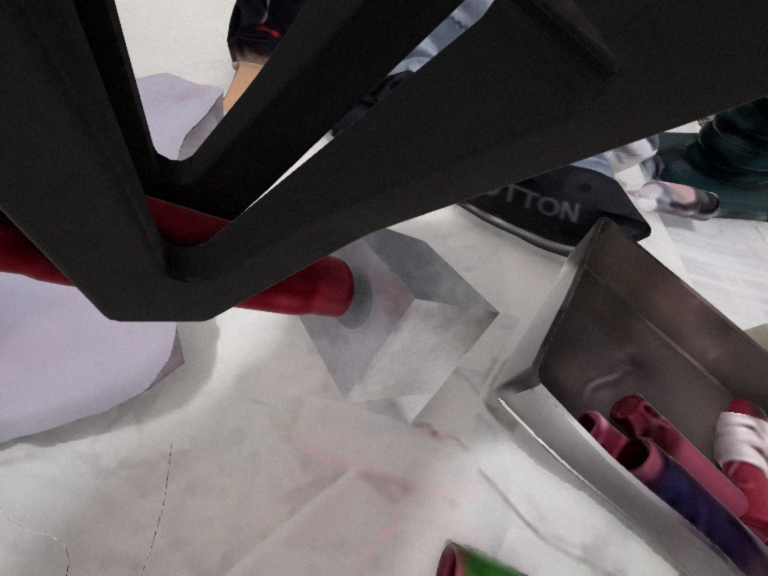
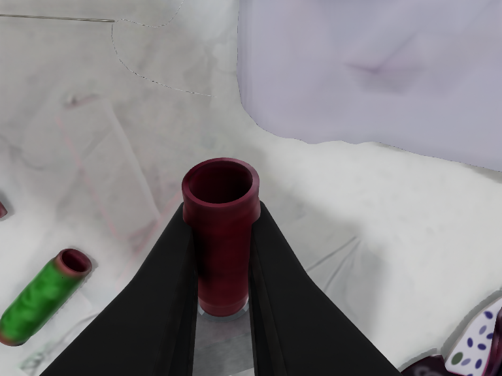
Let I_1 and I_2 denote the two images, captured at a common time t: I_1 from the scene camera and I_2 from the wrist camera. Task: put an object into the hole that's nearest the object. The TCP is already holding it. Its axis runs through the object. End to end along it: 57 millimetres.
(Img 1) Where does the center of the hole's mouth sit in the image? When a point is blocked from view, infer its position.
[350, 295]

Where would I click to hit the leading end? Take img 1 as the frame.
[334, 286]

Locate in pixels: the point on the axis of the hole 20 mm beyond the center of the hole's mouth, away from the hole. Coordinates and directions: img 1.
[273, 283]

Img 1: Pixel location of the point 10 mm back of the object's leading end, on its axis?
[297, 278]

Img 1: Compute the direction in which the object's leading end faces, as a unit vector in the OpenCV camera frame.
[0.65, 0.16, 0.74]

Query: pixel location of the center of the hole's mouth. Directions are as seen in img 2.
[223, 299]

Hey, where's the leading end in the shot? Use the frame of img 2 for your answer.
[223, 296]

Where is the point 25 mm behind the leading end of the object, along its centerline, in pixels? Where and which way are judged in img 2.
[222, 258]

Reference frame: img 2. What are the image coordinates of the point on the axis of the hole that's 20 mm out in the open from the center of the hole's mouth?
[224, 266]

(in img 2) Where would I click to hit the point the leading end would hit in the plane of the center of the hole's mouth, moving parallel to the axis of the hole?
[223, 306]

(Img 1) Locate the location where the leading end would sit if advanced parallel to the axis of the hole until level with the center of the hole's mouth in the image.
[355, 290]

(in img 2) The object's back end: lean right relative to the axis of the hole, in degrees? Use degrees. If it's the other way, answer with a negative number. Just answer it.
-0.7

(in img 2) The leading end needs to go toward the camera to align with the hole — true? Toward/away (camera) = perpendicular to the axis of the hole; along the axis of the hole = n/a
No

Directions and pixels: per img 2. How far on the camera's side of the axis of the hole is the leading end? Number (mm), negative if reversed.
2.1

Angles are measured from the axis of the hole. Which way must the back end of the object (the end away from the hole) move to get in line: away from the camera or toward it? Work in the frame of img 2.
Away from the camera

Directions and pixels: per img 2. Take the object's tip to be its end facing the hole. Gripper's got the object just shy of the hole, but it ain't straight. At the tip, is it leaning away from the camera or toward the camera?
Away

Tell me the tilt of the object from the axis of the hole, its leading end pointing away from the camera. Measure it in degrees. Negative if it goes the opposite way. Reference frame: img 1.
3.8

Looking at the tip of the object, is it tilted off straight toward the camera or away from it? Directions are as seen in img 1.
Away
